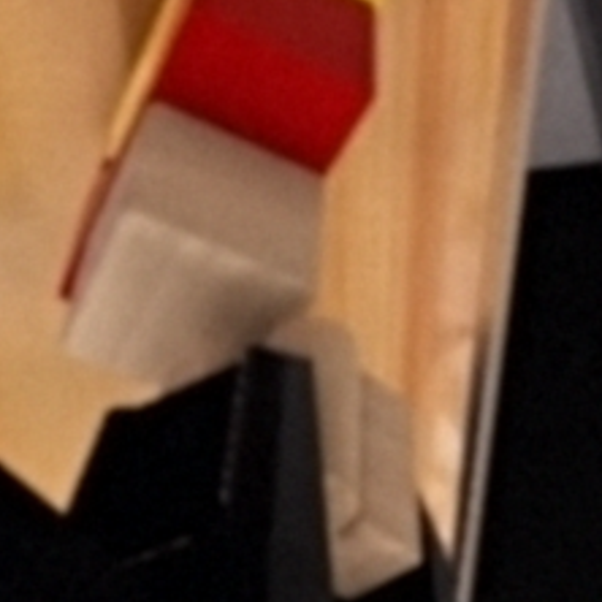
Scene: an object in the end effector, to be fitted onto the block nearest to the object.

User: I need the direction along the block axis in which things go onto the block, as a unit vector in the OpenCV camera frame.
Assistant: [0.04, -0.74, 0.67]
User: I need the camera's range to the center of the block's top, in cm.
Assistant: 16.2 cm
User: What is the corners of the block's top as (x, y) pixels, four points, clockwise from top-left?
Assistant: (121, 213), (322, 296), (237, 422), (55, 356)
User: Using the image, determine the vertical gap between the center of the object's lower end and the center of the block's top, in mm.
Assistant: 10
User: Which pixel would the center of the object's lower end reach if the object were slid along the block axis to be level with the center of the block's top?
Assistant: (293, 338)
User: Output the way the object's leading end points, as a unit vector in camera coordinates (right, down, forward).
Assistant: [0.04, -0.77, 0.64]
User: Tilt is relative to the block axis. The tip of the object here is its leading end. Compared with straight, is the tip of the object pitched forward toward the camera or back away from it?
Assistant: The tip is pitched forward toward the camera.
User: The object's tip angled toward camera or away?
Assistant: toward
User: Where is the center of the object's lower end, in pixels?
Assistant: (289, 390)
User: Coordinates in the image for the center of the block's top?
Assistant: (184, 327)
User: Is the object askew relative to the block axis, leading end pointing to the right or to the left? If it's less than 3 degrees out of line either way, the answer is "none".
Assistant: none
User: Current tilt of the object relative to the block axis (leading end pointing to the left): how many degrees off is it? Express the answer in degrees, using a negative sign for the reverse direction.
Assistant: 1
